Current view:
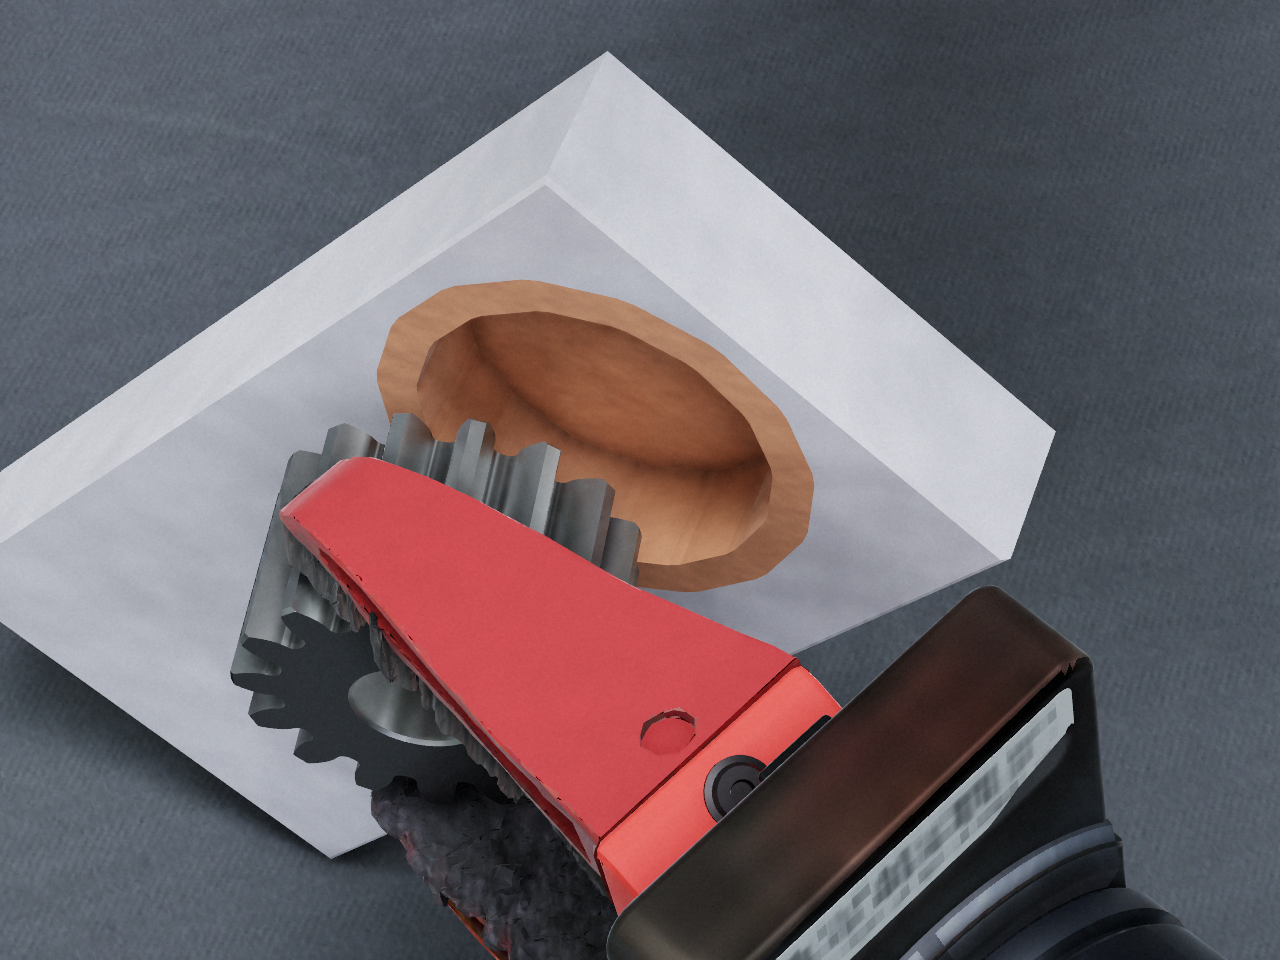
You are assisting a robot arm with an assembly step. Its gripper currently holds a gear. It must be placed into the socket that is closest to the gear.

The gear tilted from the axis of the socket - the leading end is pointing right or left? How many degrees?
10.3° left

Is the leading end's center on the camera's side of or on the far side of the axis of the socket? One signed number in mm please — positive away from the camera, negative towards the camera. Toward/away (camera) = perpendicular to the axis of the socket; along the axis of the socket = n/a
4.5

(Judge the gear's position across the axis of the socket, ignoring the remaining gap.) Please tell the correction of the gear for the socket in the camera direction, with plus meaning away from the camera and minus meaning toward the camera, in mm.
-4.5 mm

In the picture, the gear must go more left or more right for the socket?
More right

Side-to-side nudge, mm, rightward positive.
9.9 mm
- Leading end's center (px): (461,522)
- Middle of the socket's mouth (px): (593,442)
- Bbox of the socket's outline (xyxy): [418, 311, 771, 563]
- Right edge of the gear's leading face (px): (637,573)
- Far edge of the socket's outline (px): (547,537)
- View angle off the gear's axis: 56.8°
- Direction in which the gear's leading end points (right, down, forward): [0.16, -0.81, 0.57]
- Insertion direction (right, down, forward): [0.33, -0.75, 0.58]
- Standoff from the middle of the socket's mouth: 14.8 mm
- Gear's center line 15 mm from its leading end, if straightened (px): (413,623)
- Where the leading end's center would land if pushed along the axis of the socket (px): (506,427)
